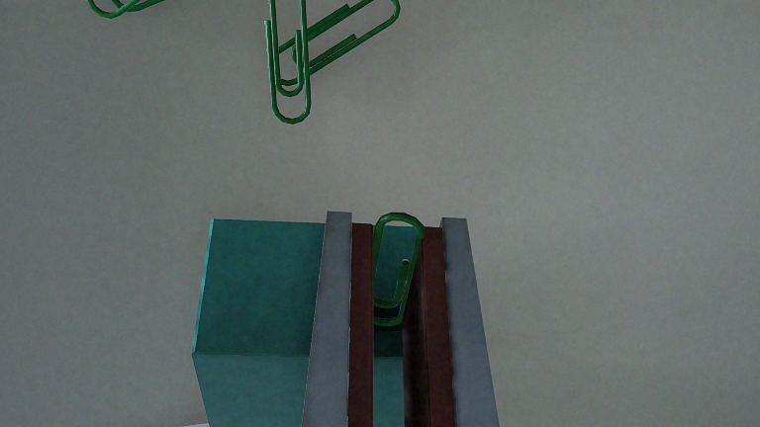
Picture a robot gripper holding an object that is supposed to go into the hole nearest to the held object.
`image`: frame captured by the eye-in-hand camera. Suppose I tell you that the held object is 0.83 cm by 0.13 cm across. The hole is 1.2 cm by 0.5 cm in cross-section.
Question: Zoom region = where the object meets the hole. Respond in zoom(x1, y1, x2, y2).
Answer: zoom(310, 210, 510, 410)
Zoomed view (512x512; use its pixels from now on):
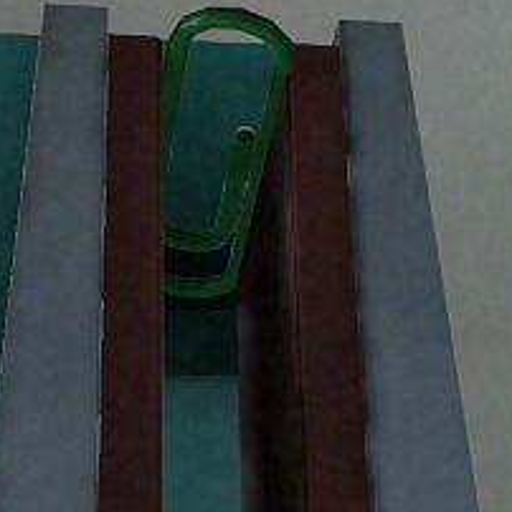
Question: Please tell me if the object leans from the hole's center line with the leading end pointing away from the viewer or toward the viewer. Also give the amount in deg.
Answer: 1° toward
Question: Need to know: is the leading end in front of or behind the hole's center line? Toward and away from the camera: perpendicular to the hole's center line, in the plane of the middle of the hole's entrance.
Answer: in front
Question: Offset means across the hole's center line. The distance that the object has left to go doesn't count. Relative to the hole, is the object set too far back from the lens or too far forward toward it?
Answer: Too far forward toward the lens, 1.7 mm.
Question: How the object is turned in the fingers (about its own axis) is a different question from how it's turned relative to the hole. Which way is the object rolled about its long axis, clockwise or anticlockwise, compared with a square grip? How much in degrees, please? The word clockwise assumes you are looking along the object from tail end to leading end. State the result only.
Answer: 11° clockwise
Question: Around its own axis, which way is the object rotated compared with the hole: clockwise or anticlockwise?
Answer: clockwise
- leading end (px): (176, 291)
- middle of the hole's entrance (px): (173, 275)
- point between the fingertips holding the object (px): (202, 147)
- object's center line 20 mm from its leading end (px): (209, 116)
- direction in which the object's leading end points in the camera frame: [-0.10, 0.61, 0.79]
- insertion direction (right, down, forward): [-0.08, 0.59, 0.80]
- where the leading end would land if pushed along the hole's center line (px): (174, 299)
